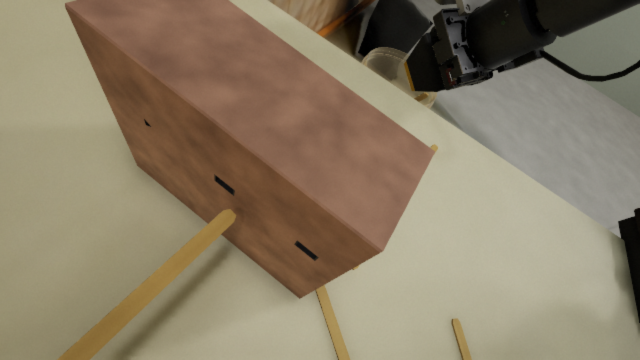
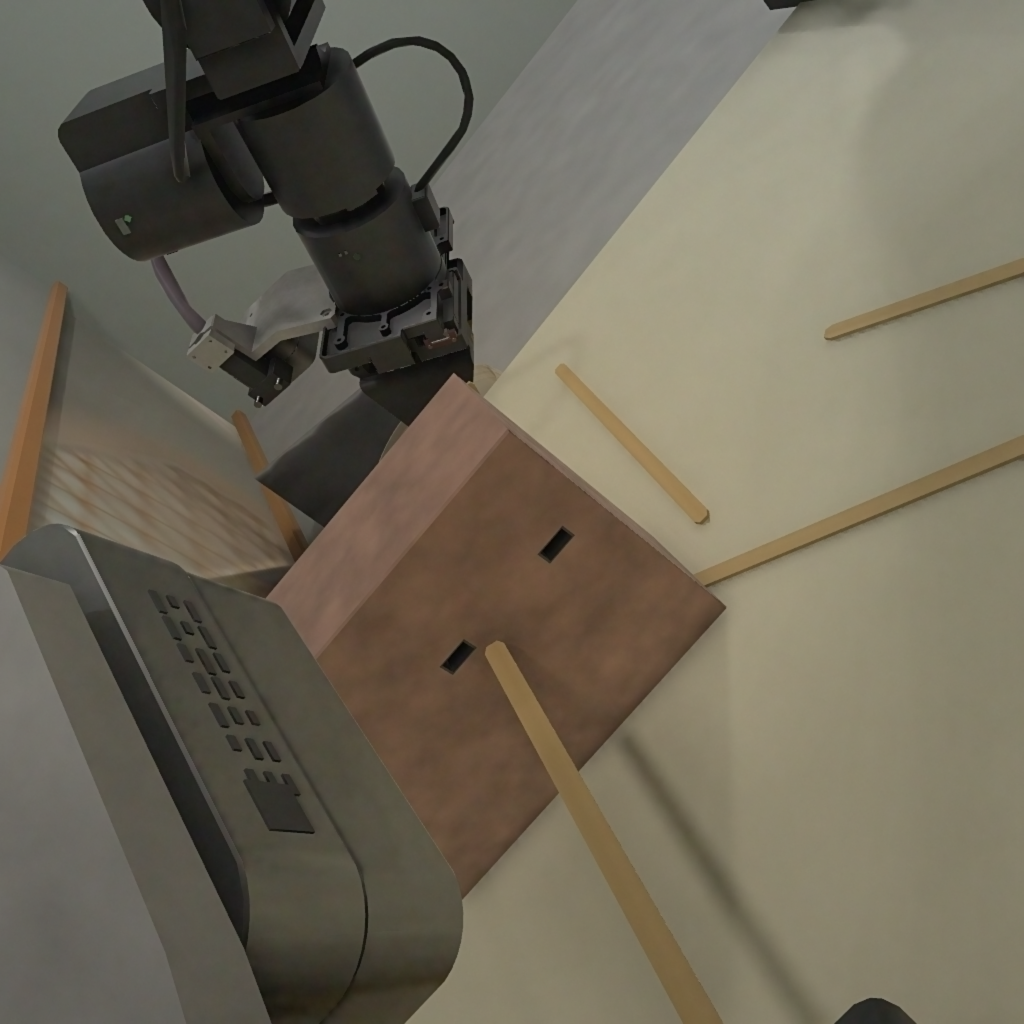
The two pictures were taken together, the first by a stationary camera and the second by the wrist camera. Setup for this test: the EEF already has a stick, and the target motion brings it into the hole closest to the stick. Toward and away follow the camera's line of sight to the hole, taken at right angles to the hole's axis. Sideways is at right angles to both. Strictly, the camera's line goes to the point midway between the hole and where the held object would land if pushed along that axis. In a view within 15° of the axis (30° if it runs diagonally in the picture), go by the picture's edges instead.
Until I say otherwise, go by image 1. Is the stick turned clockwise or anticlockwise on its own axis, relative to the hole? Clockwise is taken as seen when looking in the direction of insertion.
clockwise
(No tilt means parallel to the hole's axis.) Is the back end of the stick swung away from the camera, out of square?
Yes
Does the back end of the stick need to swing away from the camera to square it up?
No
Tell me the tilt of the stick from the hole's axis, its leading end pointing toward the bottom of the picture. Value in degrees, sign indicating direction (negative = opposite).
1
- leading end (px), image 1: [232, 212]
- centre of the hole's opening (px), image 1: [224, 185]
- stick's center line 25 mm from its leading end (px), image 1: [173, 267]
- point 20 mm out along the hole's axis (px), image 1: [179, 224]
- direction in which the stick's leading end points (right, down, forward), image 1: [0.56, -0.62, 0.55]
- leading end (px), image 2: [492, 645]
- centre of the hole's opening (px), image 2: [458, 657]
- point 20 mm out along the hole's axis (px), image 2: [481, 701]
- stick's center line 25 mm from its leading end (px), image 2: [526, 705]
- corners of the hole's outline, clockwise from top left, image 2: [463, 641], [474, 648], [453, 672], [442, 665]
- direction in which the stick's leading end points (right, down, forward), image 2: [-0.32, -0.44, 0.84]
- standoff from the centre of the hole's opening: 5 mm
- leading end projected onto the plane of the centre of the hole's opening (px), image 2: [486, 635]
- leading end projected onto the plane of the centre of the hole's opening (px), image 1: [242, 202]
